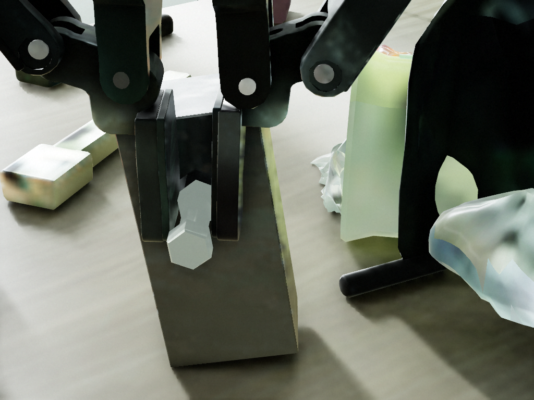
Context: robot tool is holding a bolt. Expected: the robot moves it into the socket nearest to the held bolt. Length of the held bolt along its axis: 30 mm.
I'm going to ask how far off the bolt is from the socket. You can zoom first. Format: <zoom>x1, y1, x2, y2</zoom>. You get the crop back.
<zoom>130, 170, 250, 290</zoom>
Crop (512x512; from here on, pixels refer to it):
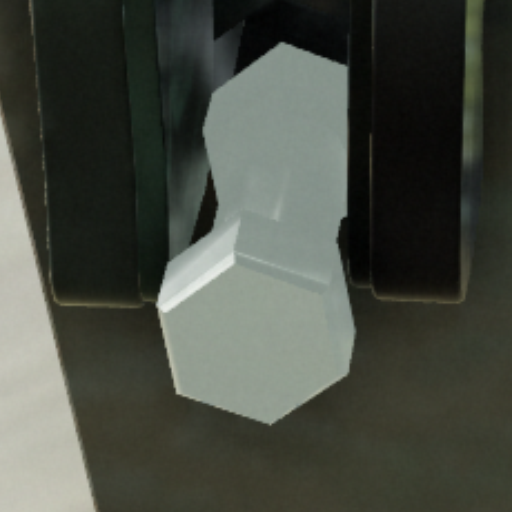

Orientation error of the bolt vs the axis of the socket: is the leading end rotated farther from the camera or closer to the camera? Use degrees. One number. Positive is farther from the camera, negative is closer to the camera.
1

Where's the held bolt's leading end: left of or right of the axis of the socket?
Right

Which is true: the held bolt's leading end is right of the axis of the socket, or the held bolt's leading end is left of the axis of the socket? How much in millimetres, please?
0.7 mm right

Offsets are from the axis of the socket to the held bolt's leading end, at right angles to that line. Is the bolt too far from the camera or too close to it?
Too far from the camera, by 1.9 mm.

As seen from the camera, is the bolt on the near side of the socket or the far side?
far

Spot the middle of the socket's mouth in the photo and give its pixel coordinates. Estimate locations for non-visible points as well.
[295, 83]

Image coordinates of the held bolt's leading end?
[299, 120]

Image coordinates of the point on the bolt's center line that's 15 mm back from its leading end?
[276, 227]

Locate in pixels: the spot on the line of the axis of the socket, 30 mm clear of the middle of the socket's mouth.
[254, 310]

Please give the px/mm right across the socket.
15.5

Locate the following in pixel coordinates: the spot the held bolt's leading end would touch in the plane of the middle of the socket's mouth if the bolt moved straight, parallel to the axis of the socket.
[301, 110]

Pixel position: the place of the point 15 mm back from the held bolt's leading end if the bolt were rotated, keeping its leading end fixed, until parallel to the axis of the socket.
[280, 230]
